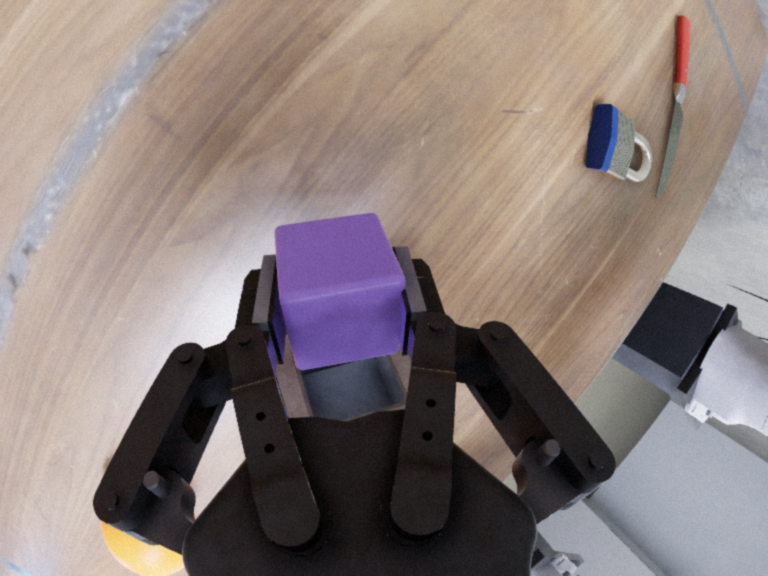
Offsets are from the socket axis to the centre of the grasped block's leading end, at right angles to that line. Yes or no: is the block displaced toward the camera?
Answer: No
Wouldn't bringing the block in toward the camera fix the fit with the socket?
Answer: Yes
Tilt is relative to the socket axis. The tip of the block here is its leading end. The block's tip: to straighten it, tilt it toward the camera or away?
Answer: Away, by 3°.
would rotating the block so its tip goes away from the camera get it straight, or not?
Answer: yes
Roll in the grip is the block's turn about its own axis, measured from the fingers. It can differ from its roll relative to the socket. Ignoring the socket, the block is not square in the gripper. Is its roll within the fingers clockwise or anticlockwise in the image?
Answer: Anticlockwise
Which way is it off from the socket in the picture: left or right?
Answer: Left
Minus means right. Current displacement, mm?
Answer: 2 mm
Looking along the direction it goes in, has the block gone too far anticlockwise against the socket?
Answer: No
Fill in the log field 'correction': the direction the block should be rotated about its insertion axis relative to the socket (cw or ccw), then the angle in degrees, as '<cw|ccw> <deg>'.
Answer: ccw 6
